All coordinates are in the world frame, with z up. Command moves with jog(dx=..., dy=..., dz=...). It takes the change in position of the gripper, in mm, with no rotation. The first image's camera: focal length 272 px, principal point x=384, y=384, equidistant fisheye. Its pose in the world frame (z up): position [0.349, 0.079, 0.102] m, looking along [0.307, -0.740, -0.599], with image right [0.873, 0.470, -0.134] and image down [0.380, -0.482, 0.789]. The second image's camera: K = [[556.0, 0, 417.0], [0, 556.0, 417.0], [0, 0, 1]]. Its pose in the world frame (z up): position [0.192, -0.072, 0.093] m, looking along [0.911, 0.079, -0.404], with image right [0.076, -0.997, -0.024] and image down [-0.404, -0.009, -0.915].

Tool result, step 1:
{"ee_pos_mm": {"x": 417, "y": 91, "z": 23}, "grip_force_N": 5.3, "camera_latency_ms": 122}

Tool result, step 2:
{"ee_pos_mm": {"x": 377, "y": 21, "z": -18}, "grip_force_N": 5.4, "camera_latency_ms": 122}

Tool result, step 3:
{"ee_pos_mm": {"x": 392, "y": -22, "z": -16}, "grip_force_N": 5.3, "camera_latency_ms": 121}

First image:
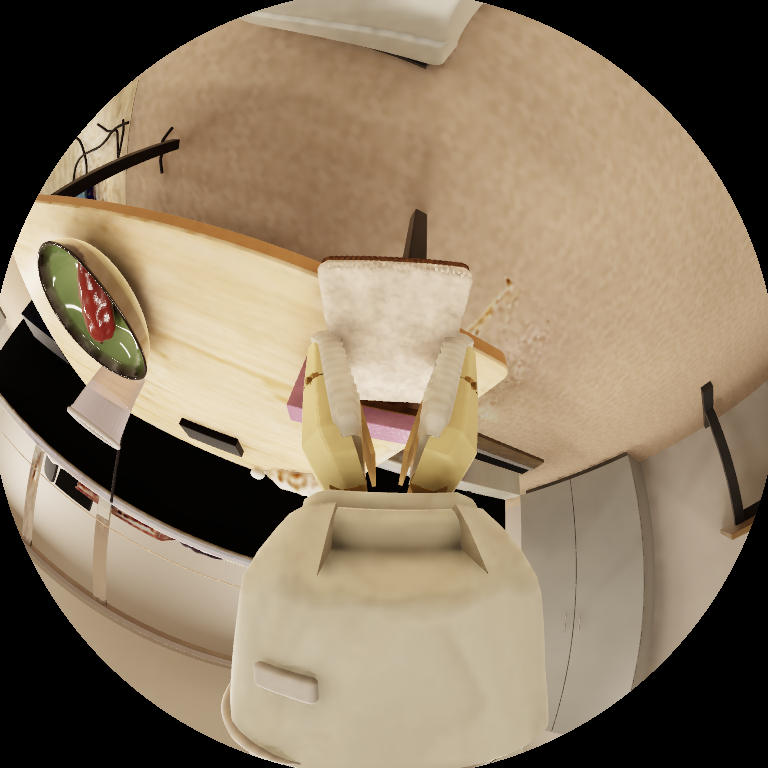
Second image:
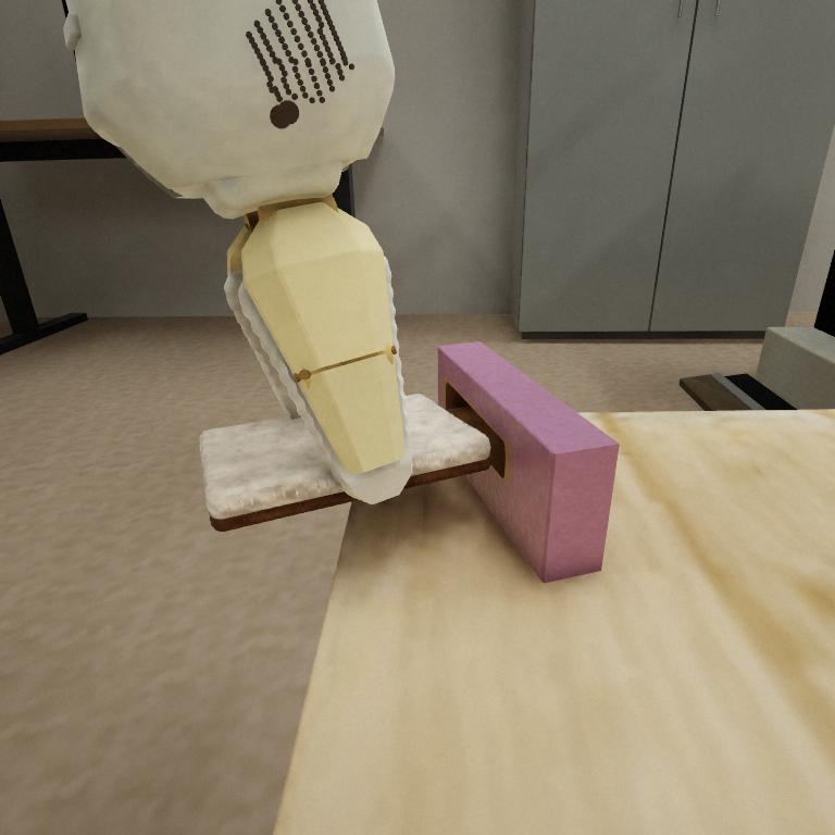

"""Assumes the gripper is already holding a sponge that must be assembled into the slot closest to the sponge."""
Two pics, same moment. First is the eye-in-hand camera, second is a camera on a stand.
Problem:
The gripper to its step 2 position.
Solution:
jog(dx=-15, dy=43, dz=-2)

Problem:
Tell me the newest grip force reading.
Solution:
5.3 N

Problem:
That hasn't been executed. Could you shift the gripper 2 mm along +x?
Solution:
jog(dx=2, dy=0, dz=0)
